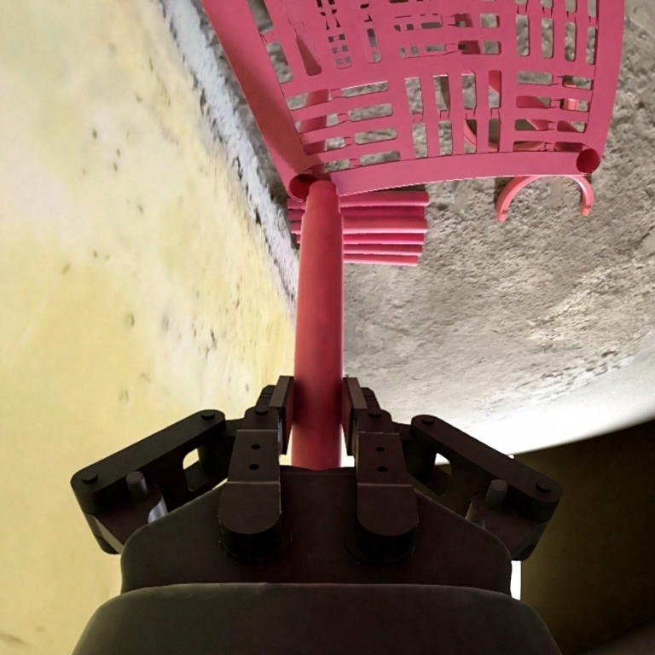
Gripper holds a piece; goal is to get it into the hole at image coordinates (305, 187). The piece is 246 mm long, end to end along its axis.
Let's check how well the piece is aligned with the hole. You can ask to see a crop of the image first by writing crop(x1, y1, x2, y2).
crop(270, 160, 410, 300)
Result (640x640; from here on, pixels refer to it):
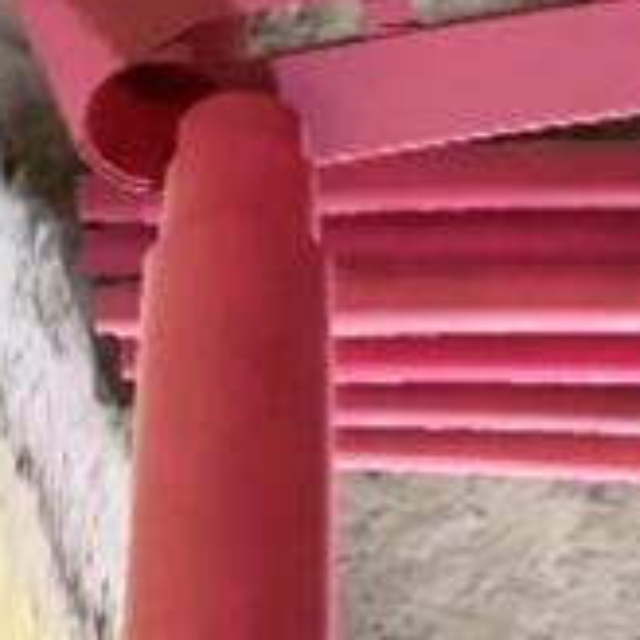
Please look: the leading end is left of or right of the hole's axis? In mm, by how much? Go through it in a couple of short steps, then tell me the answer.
Leading end at x=243, y=133, hole at x=159, y=122
Gap along the axis ≈ 2.8 mm
Pushed straight in, it lands at x=243, y=123
Its miss has a component of 84.3 px right
Scale that way ≈ 7.07 px/mm
Offset = 84.3 / 7.07 = 11.9 mm
So: right, 11.9 mm
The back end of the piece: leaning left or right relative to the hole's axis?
right
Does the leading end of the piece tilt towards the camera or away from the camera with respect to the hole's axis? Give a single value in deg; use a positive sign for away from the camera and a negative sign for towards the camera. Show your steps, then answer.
If it were straight, the piece would be seen about 34° from end-on
It's seen about 49° from end-on
Its back end leans 49 - 34 = 15° away from the camera, so its leading end points towards the camera
So: -15
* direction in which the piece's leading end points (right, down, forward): [0.02, -0.96, 0.29]
